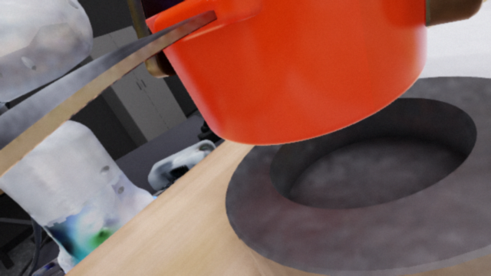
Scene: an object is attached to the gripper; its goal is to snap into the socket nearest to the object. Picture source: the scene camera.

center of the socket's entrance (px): (354, 142)
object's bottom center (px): (303, 82)
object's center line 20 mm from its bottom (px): (281, 12)
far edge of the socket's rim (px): (339, 110)
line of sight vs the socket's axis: 60°
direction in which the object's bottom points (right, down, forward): [0.38, 0.78, 0.49]
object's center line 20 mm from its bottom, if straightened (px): (276, 14)
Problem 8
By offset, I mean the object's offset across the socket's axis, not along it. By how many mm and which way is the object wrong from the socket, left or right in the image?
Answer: 8 mm left
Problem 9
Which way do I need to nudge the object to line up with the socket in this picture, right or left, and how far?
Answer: Right, 8 mm
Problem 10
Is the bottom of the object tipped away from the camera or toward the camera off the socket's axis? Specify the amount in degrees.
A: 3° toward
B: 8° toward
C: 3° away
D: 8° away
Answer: D
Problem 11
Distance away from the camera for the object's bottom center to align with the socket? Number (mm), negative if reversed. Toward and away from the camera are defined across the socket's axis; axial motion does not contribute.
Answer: +9
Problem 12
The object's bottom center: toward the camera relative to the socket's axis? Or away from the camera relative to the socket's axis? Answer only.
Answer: toward
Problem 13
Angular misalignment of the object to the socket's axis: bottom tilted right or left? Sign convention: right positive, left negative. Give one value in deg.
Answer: -4
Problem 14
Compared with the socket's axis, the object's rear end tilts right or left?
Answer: right
